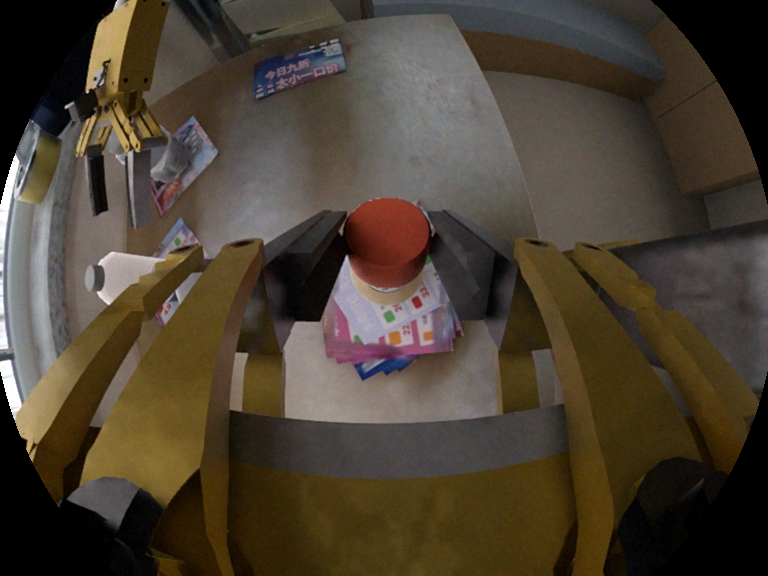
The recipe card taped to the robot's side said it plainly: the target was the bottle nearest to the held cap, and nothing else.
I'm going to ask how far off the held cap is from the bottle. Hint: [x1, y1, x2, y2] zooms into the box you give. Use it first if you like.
[300, 160, 440, 300]
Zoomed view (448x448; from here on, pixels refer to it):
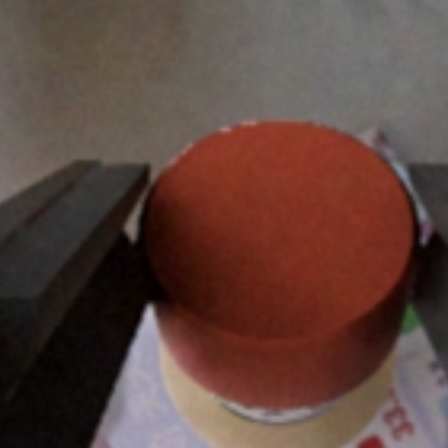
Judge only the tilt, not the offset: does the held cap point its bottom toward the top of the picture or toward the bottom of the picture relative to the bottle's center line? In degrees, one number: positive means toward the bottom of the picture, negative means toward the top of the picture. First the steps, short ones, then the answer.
Bottom at (279, 293)
20 mm back along its center line: (278, 220)
If it were straight, that would be at (280, 273)
The difference has a component of 55.0 px toward the top of the picture
At about 7.19 px/mm, that's 55.0 / 7.19 = 7.6 mm
Its upper end leans asin(7.6 / 20) = 22° that way, so its bottom points toward the bottom of the picture
Final answer: +22
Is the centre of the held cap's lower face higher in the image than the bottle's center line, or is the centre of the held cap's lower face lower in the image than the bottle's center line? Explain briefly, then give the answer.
Bottom at (279, 293), bottle at (278, 329)
Gap along the axis ≈ 32.4 mm
Pushed straight on, it lands at (279, 316)
Its miss has a component of 12.7 px toward the top of the picture
Scale that way ≈ 5.11 px/mm
Offset = 12.7 / 5.11 = 2.5 mm
Final answer: Higher
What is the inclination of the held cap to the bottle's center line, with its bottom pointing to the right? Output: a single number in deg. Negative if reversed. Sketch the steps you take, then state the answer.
Bottom at (279, 293)
20 mm back along its center line: (278, 220)
If it were straight, that would be at (280, 273)
The difference has a component of 2.0 px to the left
At about 7.36 px/mm, that's 2.0 / 7.36 = 0.3 mm
Its upper end leans asin(0.3 / 20) = 1° that way, so its bottom points to the right
Final answer: +1
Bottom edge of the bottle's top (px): (278, 422)
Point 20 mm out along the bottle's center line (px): (278, 318)
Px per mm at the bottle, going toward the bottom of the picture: 5.1
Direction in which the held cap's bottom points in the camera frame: [0.02, 0.39, 0.92]
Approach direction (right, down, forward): [0.01, 0.00, 1.00]
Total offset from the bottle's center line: 2.5 mm
